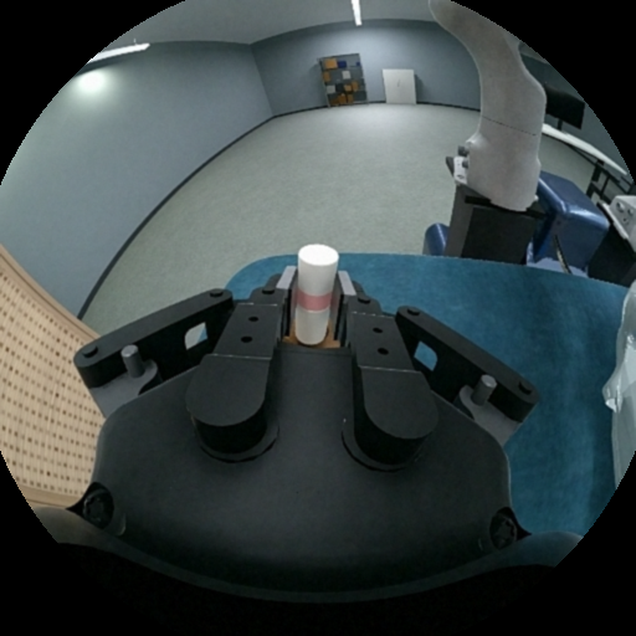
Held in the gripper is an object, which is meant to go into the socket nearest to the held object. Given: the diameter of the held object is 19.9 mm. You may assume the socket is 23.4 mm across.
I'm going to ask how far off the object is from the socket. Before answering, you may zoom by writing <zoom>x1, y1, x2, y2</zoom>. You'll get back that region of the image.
<zoom>230, 190, 410, 370</zoom>
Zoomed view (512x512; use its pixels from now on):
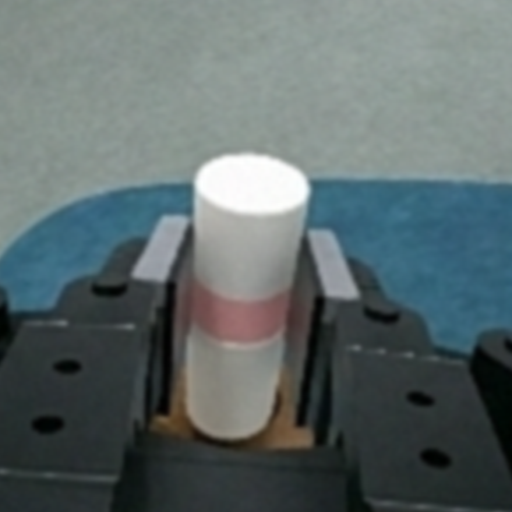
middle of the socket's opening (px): (233, 401)
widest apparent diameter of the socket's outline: 96 px
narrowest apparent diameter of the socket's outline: 62 px
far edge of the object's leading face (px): (228, 374)
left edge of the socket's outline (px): (185, 403)
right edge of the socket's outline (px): (281, 398)
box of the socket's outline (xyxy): [185, 371, 281, 433]
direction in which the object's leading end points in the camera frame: [-0.09, 0.68, 0.72]
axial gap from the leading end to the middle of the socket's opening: 4.7 mm
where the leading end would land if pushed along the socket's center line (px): (229, 422)
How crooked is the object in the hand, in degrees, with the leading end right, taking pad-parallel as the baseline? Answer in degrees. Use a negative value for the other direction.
0
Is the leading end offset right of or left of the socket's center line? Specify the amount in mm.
left, 1.1 mm
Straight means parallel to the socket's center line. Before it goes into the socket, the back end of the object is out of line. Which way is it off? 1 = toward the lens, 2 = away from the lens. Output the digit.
1
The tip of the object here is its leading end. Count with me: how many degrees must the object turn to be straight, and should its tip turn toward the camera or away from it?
10 degrees, toward the camera.
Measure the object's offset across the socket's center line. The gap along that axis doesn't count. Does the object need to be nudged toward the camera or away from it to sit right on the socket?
Away from it
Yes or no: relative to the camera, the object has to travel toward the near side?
No
